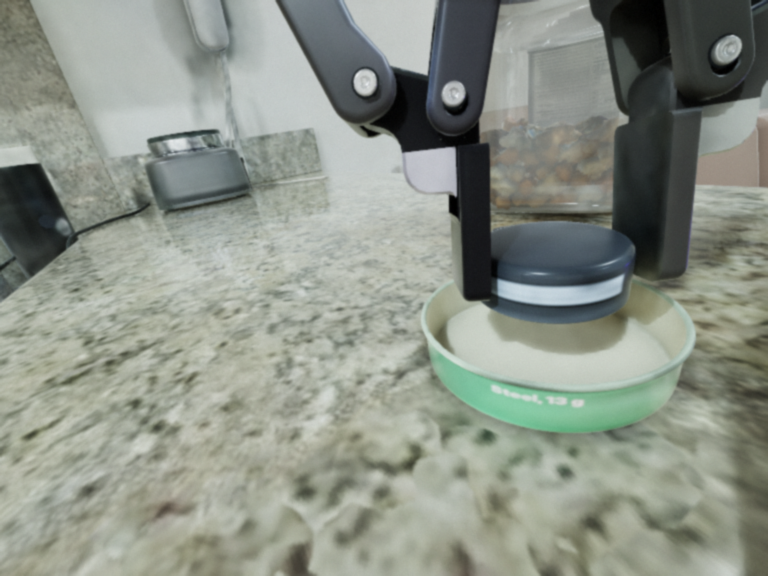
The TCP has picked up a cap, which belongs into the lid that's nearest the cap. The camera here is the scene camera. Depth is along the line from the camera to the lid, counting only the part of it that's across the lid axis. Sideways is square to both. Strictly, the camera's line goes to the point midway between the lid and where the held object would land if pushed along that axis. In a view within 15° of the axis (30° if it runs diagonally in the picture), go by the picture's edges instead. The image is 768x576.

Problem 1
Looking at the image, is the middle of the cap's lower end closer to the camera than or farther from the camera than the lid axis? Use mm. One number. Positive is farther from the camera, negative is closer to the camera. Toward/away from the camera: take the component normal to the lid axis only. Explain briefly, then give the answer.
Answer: Lower end at (545, 287), lid at (539, 306)
Gap along the axis ≈ 8.4 mm
Pushed straight in, it lands at (544, 312)
Its miss has a component of 5.6 px closer to the camera
Scale that way ≈ 1.58 px/mm
Offset = 5.6 / 1.58 = 3.5 mm
Answer: -3.5

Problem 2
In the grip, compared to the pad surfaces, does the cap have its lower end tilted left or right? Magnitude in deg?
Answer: 0°

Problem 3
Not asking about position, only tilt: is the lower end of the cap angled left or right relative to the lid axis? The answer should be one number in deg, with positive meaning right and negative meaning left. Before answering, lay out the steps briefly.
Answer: Lower end at (545, 287)
10 mm back along its center line: (547, 255)
If it were straight, that would be at (546, 255)
The difference has a component of 0.4 px right
At about 3.95 px/mm, that's 0.4 / 3.95 = 0.1 mm
Its back end leans asin(0.1 / 10) = 1° that way, so its lower end points left
Answer: -1
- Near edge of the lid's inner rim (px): (535, 380)
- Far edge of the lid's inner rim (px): (541, 264)
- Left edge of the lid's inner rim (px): (429, 301)
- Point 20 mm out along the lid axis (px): (541, 245)
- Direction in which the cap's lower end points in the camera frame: [0.15, 0.89, 0.43]
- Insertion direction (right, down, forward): [0.15, 0.90, 0.41]
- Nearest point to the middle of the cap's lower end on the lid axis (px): (540, 282)
